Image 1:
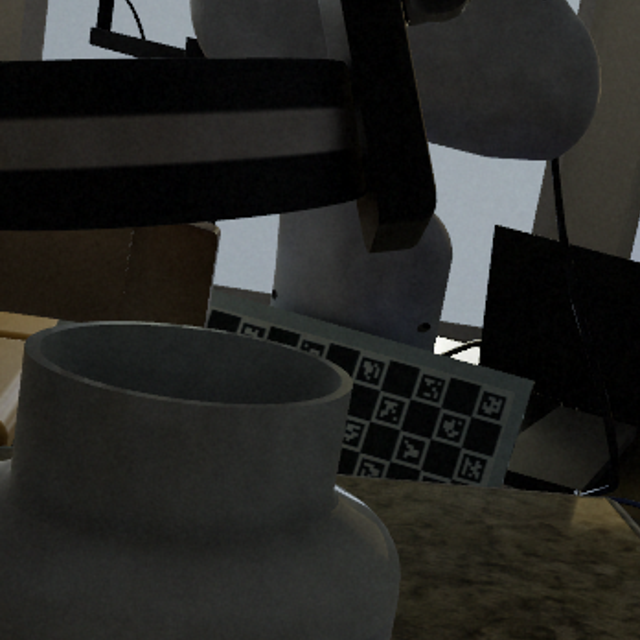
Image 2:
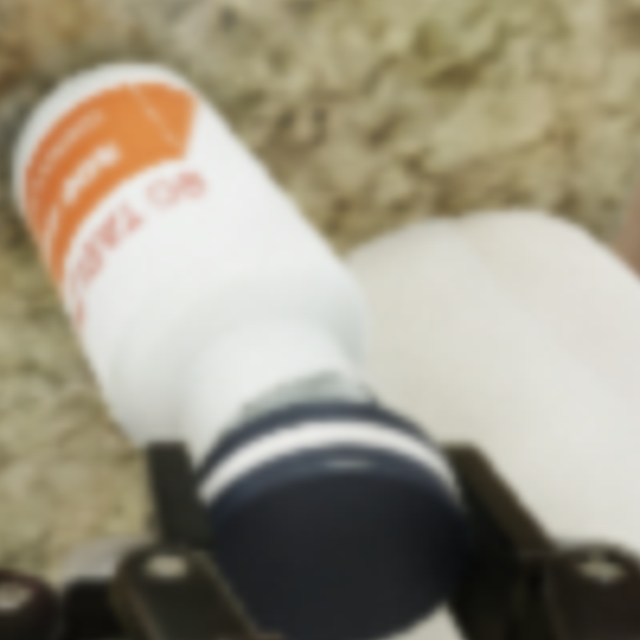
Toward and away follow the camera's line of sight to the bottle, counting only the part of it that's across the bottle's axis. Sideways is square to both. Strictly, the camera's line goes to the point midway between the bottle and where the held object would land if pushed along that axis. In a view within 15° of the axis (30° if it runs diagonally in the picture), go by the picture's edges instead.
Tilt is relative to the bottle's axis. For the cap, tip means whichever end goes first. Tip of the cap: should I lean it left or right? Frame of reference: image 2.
Left.

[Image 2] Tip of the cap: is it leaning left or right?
Right.

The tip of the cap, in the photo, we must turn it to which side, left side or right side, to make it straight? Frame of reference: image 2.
left

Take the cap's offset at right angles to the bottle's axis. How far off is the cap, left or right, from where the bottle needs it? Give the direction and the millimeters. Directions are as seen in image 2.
1 mm left

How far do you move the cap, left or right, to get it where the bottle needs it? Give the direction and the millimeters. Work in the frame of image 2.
1 mm right

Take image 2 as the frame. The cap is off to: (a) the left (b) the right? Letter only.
a

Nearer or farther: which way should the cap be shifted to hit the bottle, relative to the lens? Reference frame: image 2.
Farther

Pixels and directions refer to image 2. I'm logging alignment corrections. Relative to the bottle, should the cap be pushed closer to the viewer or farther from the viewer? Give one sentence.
It should be pushed farther from the viewer.

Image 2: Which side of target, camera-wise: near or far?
Near.

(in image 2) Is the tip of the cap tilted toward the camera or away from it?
away

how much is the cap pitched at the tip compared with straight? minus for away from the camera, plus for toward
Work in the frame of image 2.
-10°

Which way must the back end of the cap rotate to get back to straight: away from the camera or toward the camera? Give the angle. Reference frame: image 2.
Away from the camera, 10°
